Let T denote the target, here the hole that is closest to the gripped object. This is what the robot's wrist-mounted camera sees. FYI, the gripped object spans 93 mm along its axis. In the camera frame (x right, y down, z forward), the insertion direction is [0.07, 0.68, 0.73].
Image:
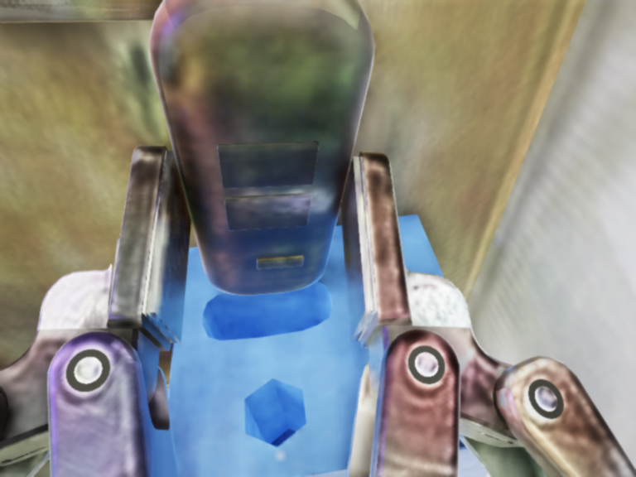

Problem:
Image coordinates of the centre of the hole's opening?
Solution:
(267, 310)
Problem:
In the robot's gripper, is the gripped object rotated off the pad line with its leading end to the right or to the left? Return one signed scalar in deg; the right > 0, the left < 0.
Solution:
0
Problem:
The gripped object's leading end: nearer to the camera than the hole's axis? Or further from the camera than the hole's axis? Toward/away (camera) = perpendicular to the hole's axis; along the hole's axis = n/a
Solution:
further
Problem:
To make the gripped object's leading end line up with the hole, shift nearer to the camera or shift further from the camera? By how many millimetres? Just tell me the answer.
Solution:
nearer, 8.5 mm
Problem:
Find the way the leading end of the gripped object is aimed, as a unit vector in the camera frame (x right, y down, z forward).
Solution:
[-0.09, 0.54, 0.84]
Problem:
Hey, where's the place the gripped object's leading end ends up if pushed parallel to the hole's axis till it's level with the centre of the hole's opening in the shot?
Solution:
(268, 287)
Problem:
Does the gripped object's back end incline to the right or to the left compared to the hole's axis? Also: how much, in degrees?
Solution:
right, 6°
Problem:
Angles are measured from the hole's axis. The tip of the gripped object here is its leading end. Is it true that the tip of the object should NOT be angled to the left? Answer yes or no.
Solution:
yes
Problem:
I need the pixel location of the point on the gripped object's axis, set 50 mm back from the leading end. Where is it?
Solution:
(265, 179)
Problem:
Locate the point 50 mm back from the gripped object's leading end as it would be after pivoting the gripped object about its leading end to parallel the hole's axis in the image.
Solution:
(233, 153)
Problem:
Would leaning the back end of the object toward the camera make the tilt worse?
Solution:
Yes
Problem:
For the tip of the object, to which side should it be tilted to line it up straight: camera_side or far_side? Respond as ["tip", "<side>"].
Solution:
["tip", "camera_side"]
